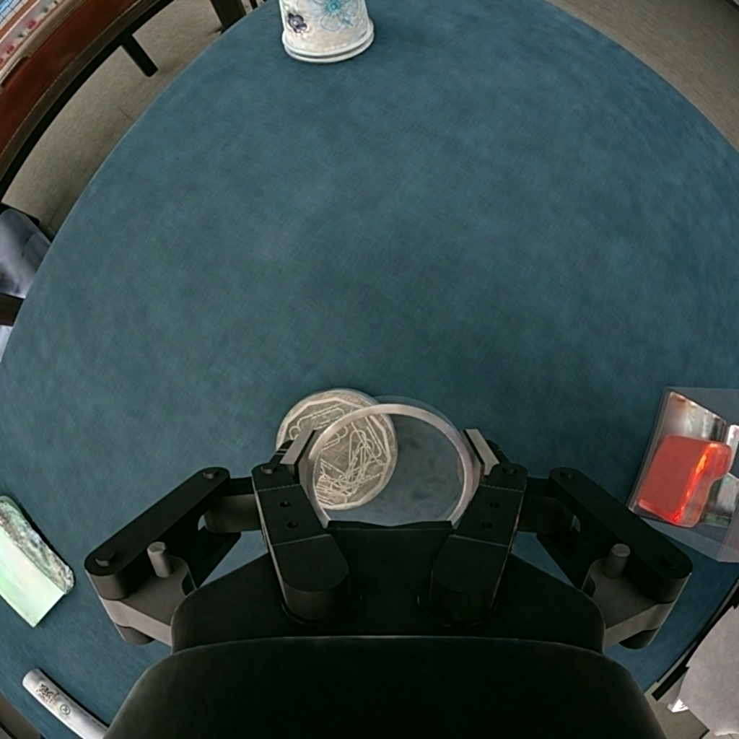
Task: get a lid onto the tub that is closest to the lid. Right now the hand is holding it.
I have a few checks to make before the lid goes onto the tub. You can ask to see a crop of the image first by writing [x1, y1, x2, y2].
[150, 280, 530, 660]
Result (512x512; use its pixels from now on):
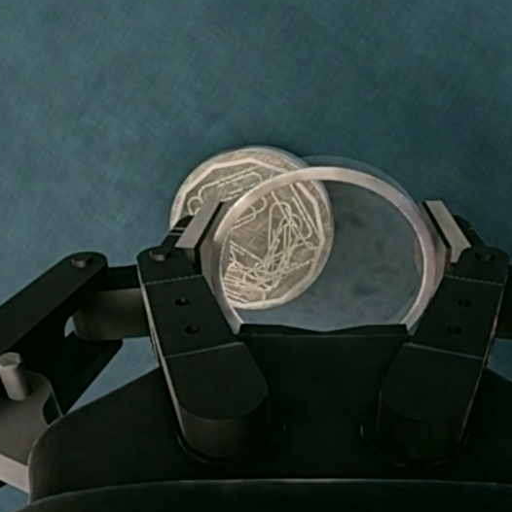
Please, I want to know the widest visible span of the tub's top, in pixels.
155 px
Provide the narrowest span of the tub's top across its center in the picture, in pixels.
145 px
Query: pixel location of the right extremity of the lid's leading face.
x=427, y=255
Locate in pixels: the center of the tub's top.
x=246, y=235
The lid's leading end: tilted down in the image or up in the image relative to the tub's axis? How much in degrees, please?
up, 12.3°
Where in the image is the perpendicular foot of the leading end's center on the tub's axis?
x=231, y=256
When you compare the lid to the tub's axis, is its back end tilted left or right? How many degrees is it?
left, 0.2°
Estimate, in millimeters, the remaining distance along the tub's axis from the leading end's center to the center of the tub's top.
Unclear when looking along the axis: about 21 to 39 mm. A side view would settle it.
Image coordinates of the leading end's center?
x=322, y=257
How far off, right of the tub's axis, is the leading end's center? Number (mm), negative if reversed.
+26.4
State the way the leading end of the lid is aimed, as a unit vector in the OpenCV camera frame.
[0.05, -0.19, 0.98]
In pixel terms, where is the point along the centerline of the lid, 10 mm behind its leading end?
x=322, y=273
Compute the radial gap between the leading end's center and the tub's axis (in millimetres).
26.4 mm
